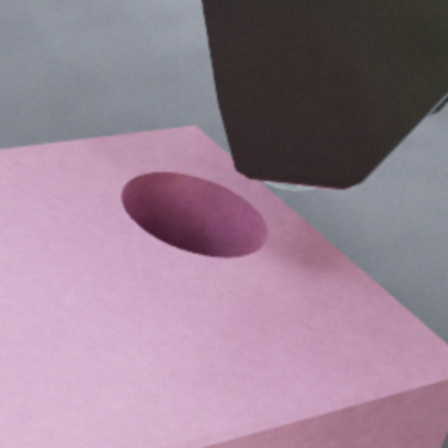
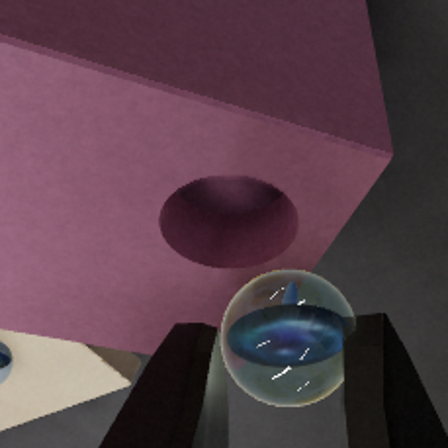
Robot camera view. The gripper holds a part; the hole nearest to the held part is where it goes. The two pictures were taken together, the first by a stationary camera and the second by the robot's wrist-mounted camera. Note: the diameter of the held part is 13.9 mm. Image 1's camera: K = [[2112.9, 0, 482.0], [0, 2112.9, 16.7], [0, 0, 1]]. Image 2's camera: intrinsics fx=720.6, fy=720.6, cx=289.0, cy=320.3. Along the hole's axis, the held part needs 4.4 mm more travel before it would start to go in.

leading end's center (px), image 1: (273, 177)
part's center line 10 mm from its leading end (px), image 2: (290, 364)
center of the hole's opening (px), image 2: (229, 225)
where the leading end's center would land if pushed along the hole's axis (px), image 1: (259, 214)
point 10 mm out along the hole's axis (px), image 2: (229, 303)

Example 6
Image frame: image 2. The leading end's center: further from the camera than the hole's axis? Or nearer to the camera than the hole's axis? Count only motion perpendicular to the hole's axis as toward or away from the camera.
further

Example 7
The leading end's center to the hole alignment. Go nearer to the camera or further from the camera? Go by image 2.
nearer
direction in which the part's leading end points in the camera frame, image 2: [-0.06, -0.85, 0.53]
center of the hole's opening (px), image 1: (195, 213)
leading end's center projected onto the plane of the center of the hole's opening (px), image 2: (283, 250)
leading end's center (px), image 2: (285, 281)

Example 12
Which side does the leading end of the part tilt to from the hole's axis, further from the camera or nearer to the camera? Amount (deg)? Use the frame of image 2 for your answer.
2° nearer

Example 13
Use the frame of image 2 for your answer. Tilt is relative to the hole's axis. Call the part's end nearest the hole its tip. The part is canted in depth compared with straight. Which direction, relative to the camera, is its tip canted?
Toward the camera

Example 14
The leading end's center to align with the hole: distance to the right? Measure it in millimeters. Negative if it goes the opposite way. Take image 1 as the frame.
-5.8

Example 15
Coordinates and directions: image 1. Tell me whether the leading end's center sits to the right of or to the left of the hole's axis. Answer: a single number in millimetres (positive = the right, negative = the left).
5.8
